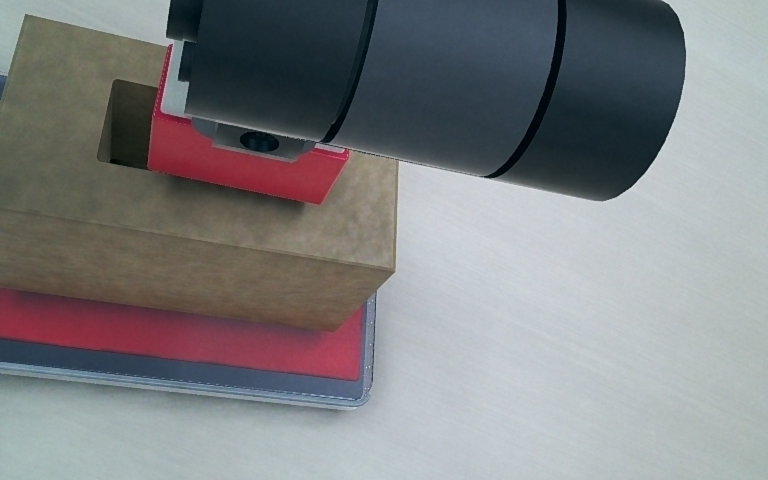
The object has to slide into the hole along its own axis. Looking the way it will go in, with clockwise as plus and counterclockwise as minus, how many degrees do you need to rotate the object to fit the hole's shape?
-2°
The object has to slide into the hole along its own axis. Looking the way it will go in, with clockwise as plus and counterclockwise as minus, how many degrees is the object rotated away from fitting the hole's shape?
+2°
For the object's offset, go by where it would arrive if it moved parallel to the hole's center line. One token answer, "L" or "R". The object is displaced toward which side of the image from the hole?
R
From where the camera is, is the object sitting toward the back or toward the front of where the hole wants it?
front
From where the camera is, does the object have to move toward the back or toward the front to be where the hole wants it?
back
